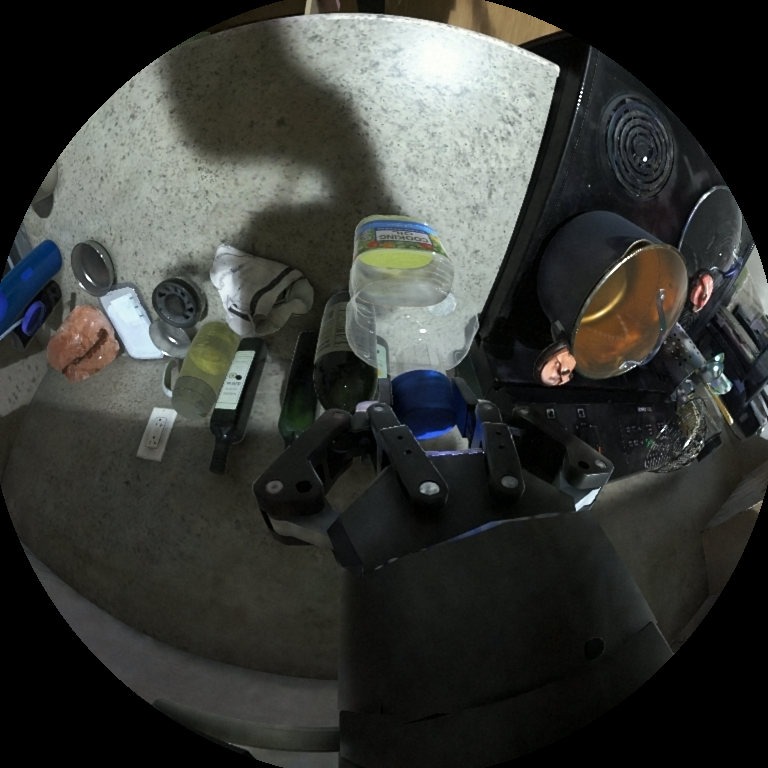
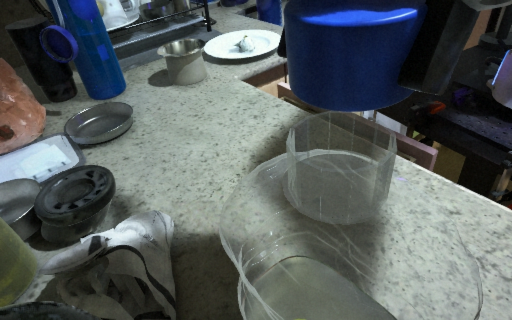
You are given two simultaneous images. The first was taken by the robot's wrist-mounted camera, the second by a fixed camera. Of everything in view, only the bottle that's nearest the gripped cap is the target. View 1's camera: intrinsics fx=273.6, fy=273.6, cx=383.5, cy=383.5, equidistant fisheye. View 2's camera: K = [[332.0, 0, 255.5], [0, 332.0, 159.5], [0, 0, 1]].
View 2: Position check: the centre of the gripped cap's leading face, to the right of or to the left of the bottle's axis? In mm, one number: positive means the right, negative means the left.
2.2

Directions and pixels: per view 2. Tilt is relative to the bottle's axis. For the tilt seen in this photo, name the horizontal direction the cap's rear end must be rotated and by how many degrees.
Right, 2°

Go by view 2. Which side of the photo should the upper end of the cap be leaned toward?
The right.

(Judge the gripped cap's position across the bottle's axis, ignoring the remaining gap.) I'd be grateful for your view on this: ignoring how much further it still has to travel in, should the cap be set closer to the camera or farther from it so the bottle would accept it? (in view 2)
closer

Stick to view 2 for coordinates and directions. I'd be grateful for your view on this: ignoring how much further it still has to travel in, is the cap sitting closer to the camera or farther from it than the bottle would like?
farther

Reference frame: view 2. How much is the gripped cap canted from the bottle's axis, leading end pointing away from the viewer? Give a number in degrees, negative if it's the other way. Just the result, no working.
2

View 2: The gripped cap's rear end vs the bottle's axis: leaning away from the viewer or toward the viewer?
Toward
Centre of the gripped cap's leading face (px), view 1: (418, 388)
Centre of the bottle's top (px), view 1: (422, 382)
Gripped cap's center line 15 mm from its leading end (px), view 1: (421, 409)
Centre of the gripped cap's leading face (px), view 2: (351, 80)
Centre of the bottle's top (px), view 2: (340, 137)
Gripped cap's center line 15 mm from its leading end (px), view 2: (353, 36)
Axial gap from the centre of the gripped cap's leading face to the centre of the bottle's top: 14.6 mm
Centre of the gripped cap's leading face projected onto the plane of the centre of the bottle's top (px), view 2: (348, 117)
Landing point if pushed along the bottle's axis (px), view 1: (416, 371)
